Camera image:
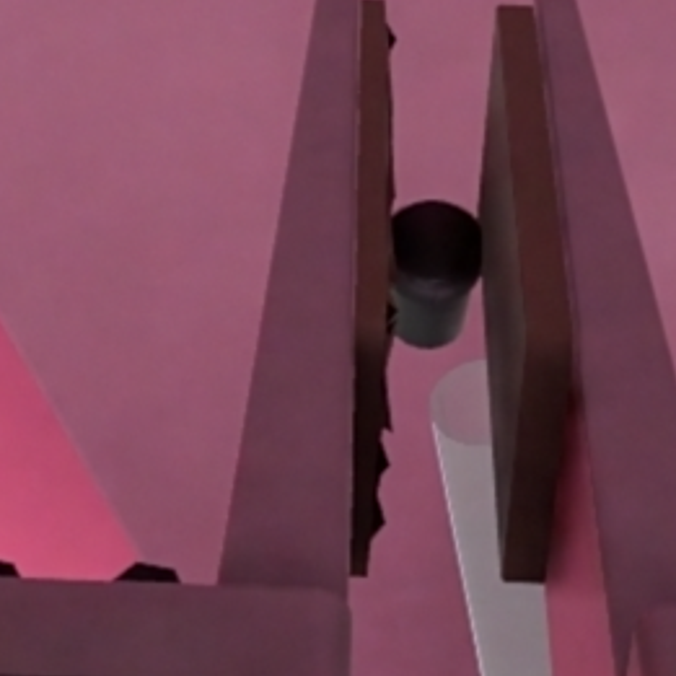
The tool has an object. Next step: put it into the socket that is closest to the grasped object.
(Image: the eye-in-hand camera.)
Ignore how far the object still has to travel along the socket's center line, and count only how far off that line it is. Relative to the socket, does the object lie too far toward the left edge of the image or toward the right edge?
It lies too far toward the left edge.

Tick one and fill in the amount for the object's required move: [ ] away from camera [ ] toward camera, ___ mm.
Toward camera, 0.9 mm

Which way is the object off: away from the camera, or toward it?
away

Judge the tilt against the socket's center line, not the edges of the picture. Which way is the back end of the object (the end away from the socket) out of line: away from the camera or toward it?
Toward it

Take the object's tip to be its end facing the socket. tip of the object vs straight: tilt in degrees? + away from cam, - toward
+13°

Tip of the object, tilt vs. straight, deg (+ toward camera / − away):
-13°

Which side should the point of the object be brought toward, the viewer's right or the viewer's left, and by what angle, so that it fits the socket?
The viewer's right, 8°

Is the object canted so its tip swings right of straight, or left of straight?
Left

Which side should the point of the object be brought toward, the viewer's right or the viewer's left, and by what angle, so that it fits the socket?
The viewer's right, 8°
